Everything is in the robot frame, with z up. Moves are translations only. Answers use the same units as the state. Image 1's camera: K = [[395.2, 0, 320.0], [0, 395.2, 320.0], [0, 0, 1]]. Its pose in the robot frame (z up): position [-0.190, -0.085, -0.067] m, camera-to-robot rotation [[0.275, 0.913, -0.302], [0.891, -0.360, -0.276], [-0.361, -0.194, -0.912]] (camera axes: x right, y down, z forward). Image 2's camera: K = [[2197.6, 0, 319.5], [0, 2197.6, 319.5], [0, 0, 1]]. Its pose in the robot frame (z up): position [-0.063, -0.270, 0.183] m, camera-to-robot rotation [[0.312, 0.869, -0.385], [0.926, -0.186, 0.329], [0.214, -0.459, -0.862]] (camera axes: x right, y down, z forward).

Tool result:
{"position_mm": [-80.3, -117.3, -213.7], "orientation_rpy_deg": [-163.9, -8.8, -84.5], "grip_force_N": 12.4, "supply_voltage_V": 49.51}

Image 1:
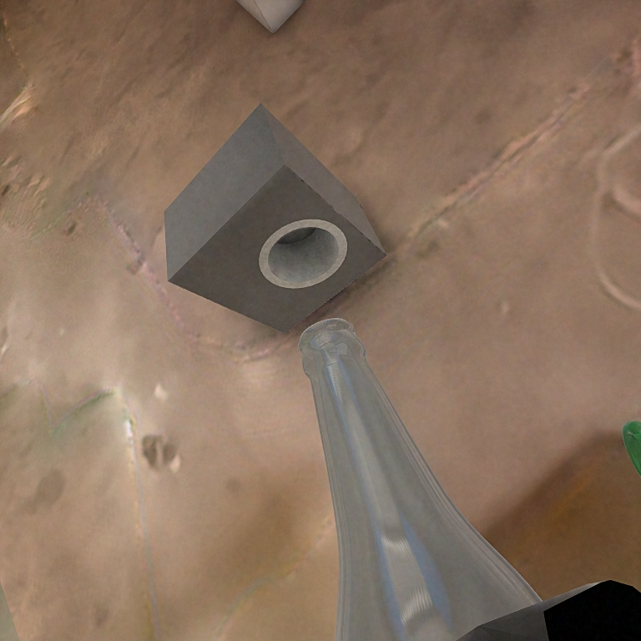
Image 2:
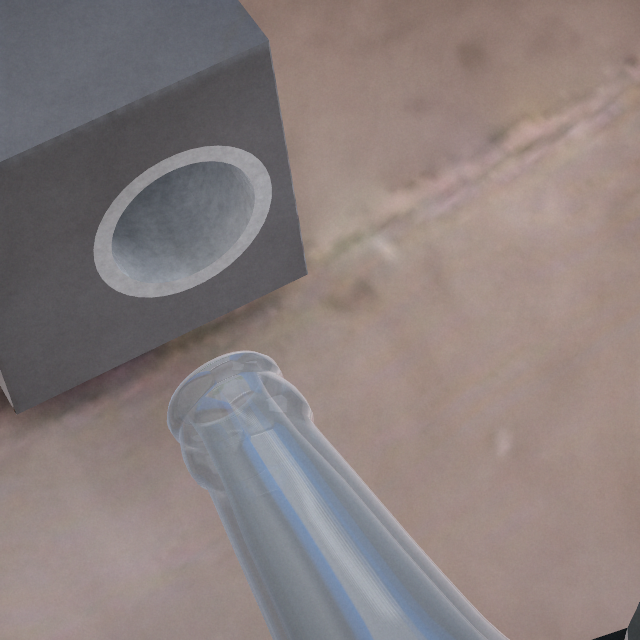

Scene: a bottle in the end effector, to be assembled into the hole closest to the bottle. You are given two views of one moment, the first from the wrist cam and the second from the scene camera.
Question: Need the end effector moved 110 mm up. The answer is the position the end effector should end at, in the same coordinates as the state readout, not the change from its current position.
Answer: [-80.3, -117.3, -103.7]
